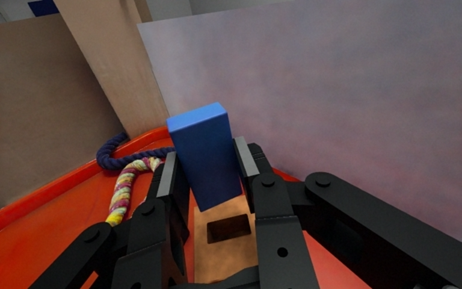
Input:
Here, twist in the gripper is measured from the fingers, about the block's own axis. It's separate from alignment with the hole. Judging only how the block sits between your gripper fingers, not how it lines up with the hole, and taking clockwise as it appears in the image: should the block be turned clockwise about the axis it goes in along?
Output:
Yes
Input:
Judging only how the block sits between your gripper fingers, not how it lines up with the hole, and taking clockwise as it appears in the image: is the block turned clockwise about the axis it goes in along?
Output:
No
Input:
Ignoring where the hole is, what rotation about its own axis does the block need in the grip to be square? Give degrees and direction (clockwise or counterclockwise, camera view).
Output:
13° clockwise
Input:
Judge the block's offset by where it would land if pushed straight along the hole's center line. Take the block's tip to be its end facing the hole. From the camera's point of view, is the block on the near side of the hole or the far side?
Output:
The far side.
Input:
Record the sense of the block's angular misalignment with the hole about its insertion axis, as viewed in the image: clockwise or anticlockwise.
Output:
anticlockwise
